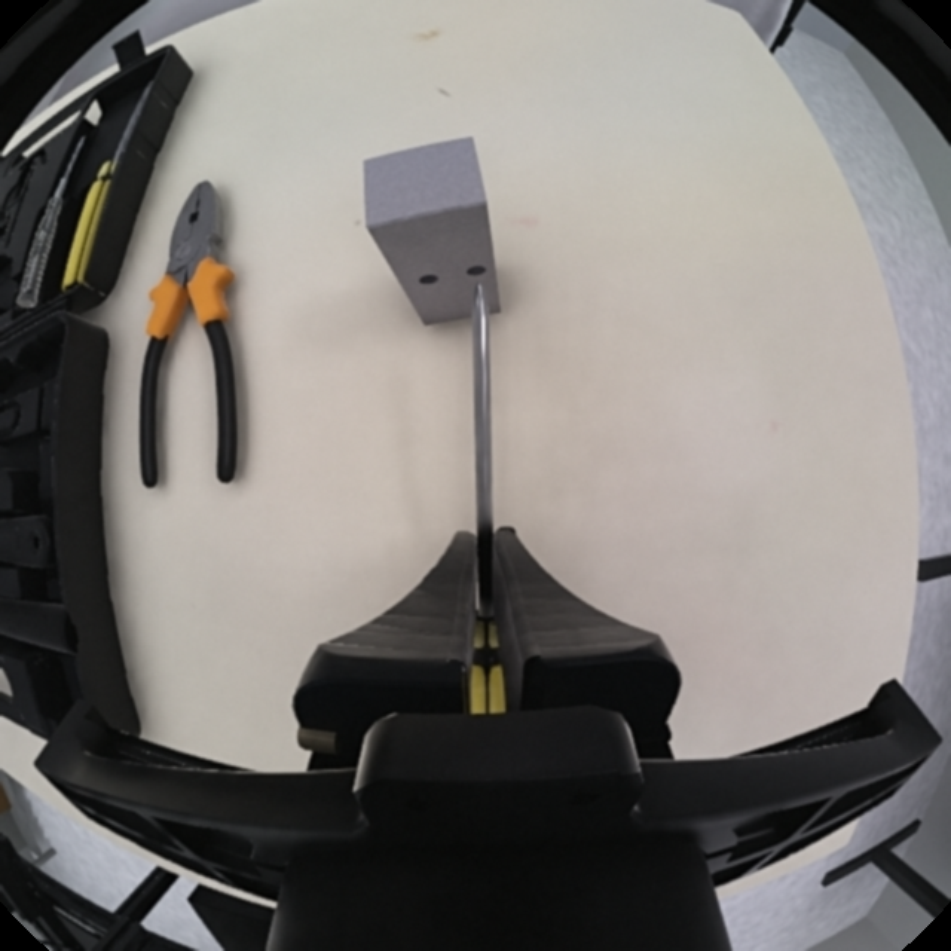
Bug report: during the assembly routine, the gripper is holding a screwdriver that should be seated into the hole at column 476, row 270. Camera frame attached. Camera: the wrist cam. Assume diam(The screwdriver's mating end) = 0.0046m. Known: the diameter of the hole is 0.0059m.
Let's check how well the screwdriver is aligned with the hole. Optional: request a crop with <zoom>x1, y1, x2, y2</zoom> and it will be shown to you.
<zoom>320, 170, 550, 400</zoom>
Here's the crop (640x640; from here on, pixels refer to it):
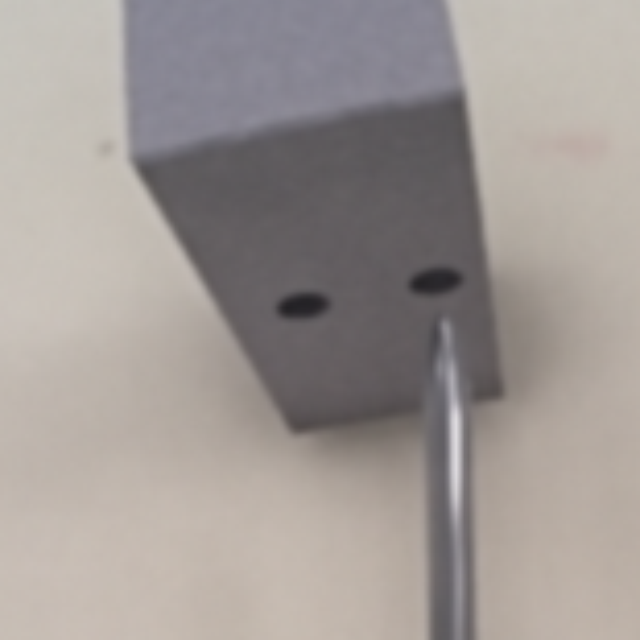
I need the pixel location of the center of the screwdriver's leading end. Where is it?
(445, 315)
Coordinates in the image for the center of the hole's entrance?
(435, 282)
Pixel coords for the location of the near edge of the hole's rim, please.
(433, 268)
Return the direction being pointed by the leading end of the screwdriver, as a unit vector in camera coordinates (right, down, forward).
[-0.02, -0.99, -0.13]
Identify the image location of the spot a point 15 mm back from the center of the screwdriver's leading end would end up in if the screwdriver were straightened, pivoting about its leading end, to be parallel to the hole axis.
(467, 452)
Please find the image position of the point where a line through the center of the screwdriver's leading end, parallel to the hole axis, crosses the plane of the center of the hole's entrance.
(431, 238)
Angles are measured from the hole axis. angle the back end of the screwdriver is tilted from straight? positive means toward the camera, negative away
-10°
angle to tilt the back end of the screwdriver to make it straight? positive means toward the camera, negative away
+10°
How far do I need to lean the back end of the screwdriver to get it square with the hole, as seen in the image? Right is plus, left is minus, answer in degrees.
8°
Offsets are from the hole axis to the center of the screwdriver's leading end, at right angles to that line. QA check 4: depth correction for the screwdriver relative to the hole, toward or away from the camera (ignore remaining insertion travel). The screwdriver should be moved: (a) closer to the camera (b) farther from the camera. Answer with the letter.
b
